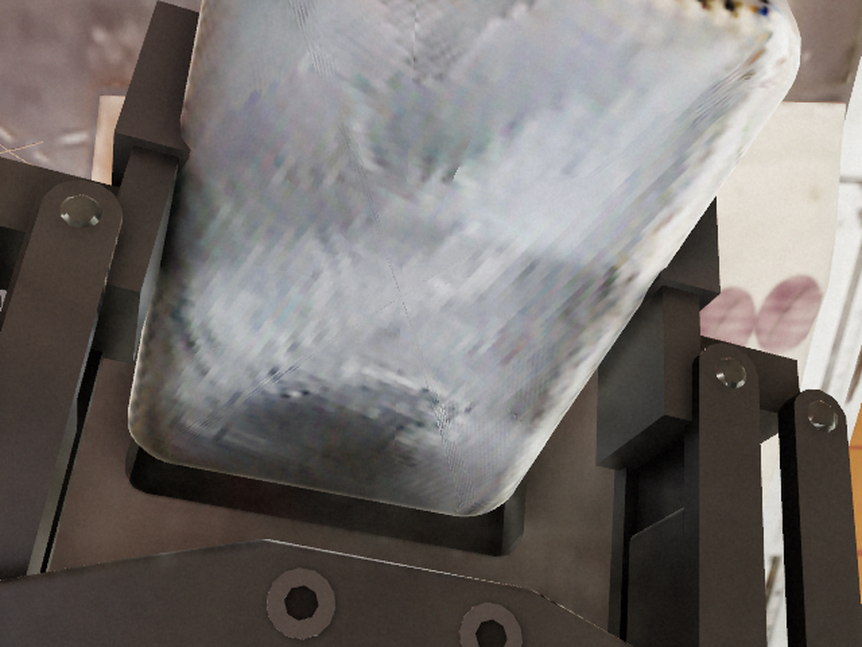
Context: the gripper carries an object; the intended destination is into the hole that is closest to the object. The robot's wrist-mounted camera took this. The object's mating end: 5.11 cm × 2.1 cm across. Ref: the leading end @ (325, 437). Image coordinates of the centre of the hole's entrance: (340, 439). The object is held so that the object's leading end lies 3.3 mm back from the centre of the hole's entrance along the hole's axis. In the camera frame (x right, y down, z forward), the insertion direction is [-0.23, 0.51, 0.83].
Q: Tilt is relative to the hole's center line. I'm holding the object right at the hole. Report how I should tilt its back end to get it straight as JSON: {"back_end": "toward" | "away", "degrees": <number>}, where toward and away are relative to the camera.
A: {"back_end": "toward", "degrees": 12}

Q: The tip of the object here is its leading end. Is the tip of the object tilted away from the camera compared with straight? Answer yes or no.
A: no

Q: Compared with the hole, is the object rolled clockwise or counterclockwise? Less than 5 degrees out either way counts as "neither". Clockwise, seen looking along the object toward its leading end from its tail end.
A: neither

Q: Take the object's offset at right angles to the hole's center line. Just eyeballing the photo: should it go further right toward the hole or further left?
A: It should go further right.

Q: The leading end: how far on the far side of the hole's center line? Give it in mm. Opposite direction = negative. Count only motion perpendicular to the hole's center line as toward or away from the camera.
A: -2.1

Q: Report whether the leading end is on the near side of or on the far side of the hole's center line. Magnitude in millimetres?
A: 2.1 mm to the near side

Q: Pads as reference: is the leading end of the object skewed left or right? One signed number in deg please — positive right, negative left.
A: 2
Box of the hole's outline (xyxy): [117, 322, 531, 561]
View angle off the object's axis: 38 degrees
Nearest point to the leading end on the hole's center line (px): (343, 430)
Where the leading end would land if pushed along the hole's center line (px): (321, 447)
